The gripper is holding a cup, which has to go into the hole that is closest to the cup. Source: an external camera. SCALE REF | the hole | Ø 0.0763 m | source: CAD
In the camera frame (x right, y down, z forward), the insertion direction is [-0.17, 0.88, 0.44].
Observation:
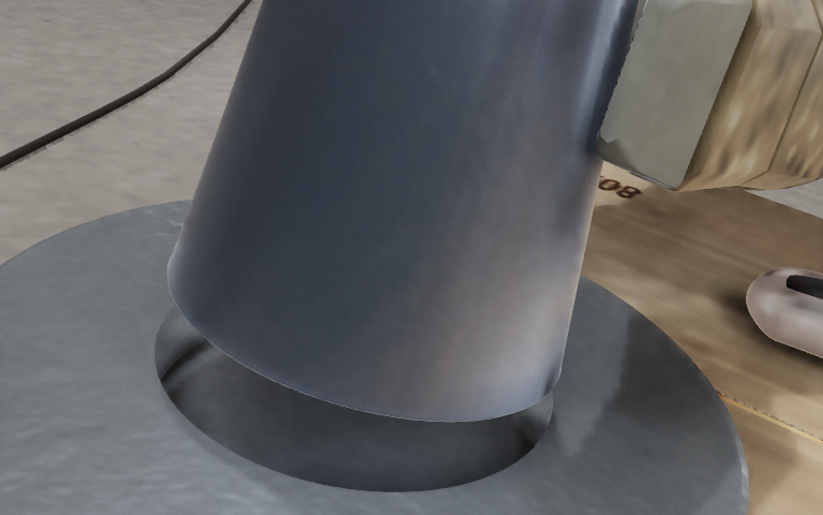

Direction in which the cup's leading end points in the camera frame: [-0.26, 0.89, 0.36]
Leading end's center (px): (368, 308)
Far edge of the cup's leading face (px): (379, 238)

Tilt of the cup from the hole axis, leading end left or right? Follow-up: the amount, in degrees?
Left, 5°

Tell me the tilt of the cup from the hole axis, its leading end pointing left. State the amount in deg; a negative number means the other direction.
5

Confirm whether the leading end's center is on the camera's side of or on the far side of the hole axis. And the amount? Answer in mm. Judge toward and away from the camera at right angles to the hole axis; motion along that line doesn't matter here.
Far side, 0.3 mm
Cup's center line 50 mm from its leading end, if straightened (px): (415, 47)
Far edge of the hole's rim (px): (374, 267)

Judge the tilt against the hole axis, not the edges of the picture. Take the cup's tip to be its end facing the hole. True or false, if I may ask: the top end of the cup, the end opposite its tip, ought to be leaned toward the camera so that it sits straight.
True

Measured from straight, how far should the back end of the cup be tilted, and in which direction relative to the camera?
5°, toward the camera
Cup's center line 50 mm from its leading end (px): (442, 48)
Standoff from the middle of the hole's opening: 10.9 mm
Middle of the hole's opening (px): (358, 357)
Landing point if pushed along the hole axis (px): (359, 356)
